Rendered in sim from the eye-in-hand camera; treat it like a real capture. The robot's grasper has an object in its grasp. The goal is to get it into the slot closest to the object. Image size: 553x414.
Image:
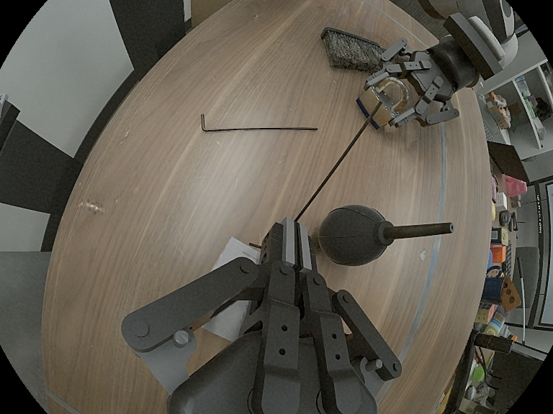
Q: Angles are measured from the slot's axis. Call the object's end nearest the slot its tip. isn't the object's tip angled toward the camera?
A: no
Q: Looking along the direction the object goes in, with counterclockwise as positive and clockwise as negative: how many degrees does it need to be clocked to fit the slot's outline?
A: -16.4°
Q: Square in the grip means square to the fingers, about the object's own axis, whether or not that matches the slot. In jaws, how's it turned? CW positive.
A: -7.8°
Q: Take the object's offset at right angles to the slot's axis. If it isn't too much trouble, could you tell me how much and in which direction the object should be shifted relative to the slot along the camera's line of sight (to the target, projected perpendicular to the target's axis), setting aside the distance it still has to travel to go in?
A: 2.4 mm toward the camera
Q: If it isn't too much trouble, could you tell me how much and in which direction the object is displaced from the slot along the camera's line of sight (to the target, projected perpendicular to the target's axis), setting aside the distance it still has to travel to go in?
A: 2.4 mm away from the camera
